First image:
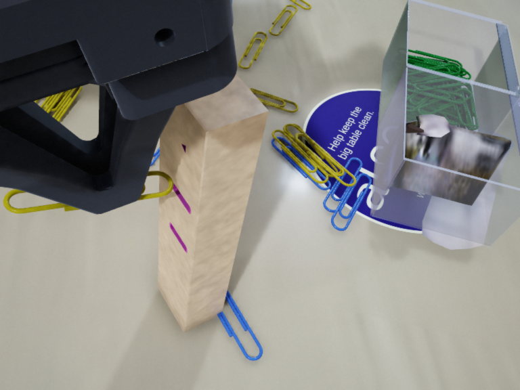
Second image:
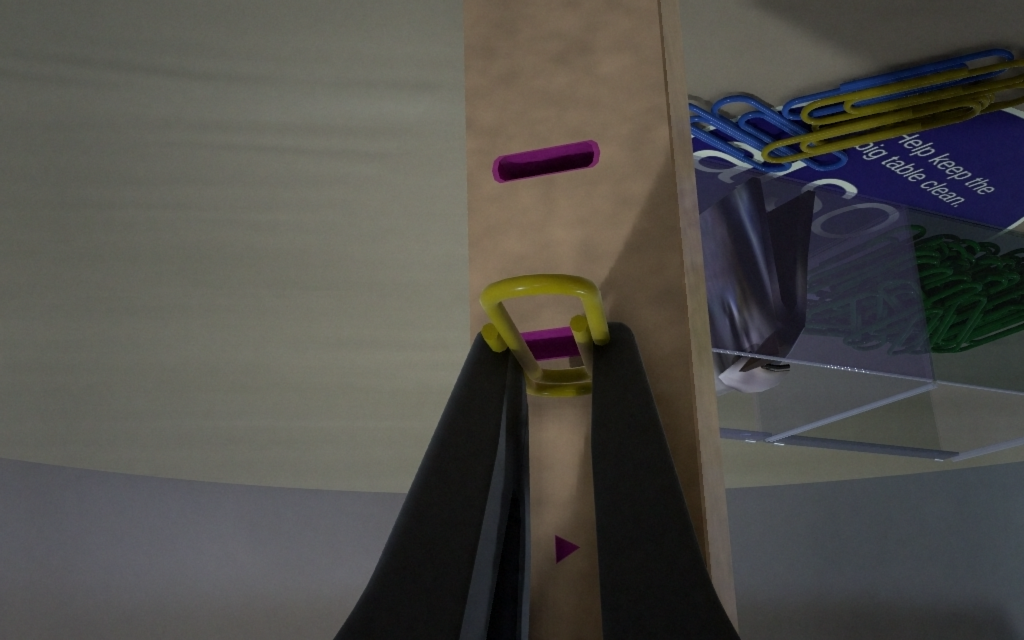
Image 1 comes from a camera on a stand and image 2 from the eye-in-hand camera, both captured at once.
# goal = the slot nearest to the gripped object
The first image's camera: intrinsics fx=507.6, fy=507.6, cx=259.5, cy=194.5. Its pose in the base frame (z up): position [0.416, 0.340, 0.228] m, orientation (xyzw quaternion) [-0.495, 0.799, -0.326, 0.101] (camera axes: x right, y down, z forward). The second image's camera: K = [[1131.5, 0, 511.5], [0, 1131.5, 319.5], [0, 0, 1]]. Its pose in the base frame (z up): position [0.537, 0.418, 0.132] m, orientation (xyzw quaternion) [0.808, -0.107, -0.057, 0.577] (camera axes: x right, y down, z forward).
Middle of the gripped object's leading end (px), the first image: (172, 181)
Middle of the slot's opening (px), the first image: (180, 197)
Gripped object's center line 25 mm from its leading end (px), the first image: (95, 192)
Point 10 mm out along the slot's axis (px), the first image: (153, 207)
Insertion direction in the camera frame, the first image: [0.82, -0.35, 0.45]
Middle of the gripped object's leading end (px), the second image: (573, 390)
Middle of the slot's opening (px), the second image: (553, 343)
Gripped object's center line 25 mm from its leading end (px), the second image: (553, 349)
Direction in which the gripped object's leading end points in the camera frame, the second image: [0.13, 0.22, 0.97]
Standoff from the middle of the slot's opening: 2 mm
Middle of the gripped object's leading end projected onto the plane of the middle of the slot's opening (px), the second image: (577, 394)
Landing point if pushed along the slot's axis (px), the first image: (178, 179)
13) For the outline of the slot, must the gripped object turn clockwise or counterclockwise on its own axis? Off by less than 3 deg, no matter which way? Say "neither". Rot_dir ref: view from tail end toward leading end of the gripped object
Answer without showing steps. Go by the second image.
neither
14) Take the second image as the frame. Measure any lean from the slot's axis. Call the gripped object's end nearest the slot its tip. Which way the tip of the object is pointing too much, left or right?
It points too much to the left.
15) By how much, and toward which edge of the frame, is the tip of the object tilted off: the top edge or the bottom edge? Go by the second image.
6° toward the top edge
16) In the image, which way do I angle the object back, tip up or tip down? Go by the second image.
Tip down
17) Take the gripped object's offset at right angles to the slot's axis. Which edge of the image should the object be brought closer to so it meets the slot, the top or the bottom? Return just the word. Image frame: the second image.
top
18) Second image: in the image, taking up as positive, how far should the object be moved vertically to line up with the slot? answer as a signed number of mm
+7 mm
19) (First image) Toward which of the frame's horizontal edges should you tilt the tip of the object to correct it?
Toward the top edge
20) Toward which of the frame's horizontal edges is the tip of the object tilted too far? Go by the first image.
Toward the bottom edge
